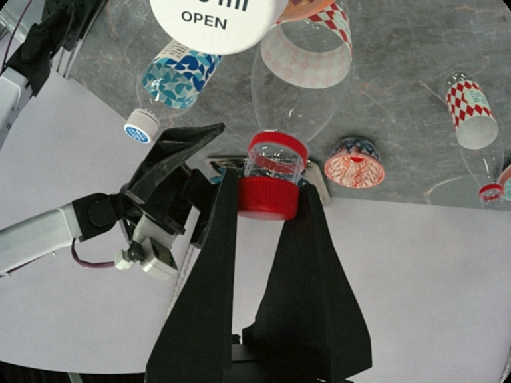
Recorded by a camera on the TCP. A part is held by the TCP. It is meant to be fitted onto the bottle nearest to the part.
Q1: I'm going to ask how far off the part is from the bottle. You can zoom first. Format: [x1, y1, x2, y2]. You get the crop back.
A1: [210, 120, 330, 240]
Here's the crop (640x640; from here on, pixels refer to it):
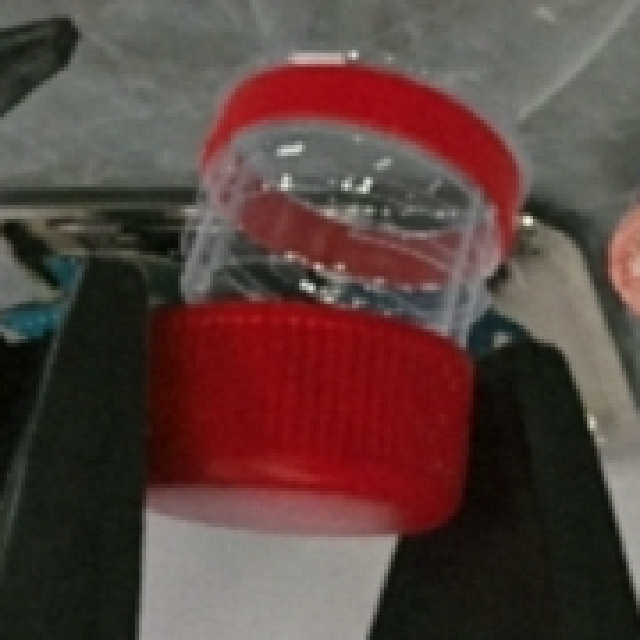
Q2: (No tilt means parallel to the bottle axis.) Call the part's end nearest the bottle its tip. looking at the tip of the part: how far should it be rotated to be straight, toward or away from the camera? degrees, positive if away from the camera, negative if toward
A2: +4°
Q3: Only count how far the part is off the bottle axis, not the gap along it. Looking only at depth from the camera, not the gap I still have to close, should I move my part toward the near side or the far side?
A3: Toward the far side.
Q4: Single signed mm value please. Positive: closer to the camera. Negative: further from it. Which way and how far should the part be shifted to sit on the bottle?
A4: -1.9
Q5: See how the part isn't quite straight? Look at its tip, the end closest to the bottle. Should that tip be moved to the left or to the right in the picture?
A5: Right
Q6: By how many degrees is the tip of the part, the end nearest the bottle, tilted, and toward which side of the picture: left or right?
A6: 12° to the left
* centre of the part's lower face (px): (295, 359)
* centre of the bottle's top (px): (318, 327)
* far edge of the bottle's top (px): (303, 376)
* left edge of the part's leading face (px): (119, 343)
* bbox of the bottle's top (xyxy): [181, 252, 460, 390]
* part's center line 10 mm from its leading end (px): (286, 480)
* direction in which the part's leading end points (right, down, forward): [0.09, -0.96, 0.26]
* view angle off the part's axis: 74°
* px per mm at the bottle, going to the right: 12.0
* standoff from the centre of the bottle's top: 4.1 mm
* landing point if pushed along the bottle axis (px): (309, 315)
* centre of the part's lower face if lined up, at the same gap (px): (305, 371)
